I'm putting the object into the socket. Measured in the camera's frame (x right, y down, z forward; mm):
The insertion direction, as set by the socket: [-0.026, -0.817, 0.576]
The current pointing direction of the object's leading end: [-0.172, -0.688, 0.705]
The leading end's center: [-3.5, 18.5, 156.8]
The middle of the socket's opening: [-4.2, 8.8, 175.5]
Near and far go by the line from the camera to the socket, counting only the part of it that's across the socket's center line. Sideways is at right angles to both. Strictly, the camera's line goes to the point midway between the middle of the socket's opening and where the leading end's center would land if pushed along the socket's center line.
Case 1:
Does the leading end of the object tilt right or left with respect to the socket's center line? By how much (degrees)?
8 deg left
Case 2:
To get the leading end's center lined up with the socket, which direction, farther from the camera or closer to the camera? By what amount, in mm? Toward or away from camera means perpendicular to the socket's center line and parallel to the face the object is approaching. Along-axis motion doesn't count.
9.7 mm farther
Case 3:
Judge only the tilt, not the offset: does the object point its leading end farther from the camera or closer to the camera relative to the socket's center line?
farther
